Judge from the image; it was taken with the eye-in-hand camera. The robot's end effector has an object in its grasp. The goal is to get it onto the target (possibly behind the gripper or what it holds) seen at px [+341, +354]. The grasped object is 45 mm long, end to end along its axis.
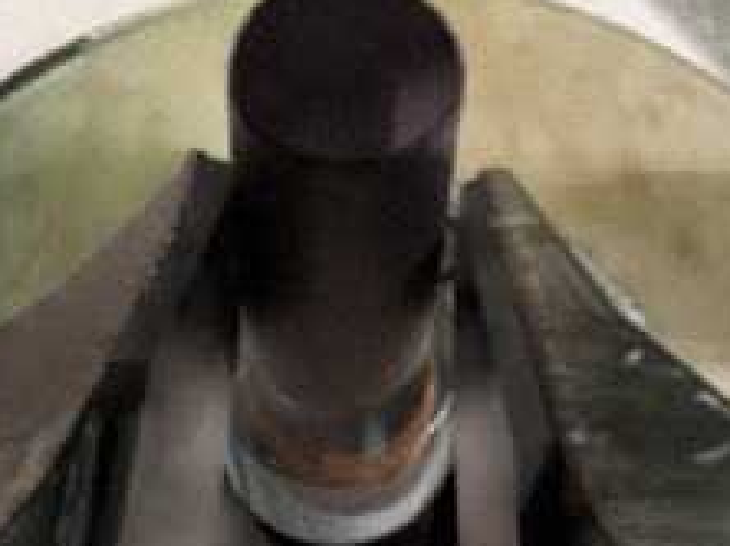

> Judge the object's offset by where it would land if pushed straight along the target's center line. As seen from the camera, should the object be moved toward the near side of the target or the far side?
near
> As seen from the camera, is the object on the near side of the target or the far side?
far
